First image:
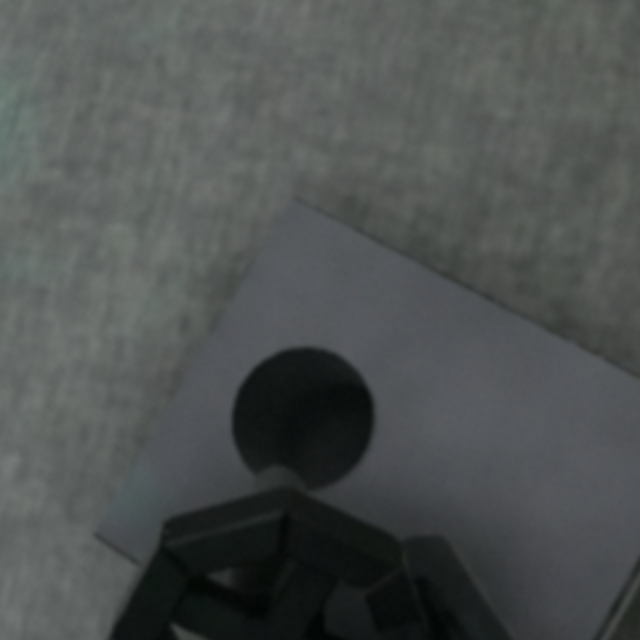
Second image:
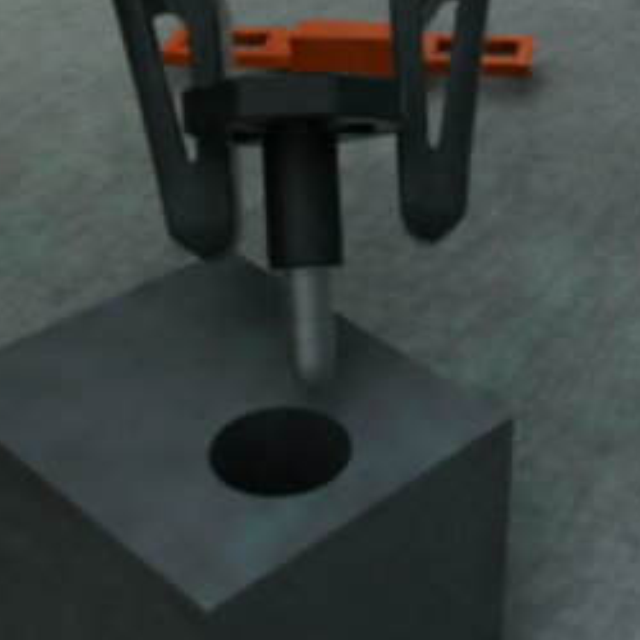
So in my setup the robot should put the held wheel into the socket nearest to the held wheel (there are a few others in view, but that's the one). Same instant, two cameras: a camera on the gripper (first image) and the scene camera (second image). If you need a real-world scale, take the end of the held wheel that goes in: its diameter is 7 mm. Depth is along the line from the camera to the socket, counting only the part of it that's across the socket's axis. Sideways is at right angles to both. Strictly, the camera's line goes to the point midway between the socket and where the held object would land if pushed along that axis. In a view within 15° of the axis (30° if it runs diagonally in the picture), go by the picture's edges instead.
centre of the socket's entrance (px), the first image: (301, 418)
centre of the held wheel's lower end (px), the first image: (278, 478)
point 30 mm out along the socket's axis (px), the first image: (190, 341)
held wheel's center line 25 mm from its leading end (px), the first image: (273, 635)
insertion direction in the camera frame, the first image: [0.21, 0.25, 0.94]
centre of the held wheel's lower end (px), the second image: (312, 386)
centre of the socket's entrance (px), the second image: (280, 450)
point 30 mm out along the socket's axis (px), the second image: (269, 159)
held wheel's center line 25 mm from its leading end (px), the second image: (298, 119)
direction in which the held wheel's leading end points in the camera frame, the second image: [0.07, 0.99, -0.08]
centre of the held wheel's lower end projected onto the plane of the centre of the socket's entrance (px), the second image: (313, 414)
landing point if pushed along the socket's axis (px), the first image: (288, 483)

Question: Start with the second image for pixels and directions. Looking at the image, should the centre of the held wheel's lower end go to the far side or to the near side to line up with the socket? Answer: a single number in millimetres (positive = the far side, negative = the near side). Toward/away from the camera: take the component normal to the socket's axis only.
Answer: -4.9

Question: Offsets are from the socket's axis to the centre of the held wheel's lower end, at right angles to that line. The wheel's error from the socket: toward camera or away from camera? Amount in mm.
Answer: Away from camera, 4.9 mm.

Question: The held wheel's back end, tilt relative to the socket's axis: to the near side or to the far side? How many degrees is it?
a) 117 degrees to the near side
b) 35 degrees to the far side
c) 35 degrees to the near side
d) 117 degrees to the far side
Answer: b

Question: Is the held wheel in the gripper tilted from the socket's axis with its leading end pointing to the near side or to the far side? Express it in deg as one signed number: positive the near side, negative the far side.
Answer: 35

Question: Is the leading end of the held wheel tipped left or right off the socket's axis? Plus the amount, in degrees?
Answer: right, 1 degree
